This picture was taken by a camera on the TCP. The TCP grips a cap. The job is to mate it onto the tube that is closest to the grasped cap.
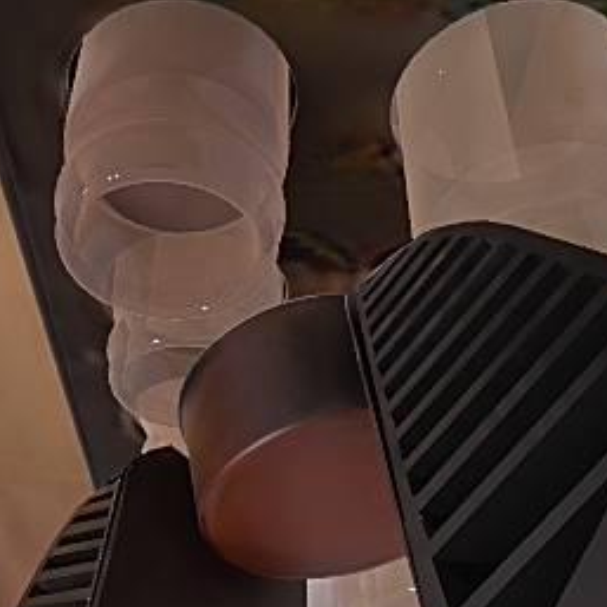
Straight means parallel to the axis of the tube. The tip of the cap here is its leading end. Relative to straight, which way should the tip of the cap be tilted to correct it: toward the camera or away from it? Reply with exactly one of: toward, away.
toward
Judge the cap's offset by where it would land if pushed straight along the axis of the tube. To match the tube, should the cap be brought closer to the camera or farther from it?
Closer
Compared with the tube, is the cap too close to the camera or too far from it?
Too far
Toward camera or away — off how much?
5.5 mm away from the camera.
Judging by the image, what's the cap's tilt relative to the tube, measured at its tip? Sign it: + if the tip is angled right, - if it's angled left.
-10°
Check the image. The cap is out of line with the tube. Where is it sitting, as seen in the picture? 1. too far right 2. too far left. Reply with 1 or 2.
1
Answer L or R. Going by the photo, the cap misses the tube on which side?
R
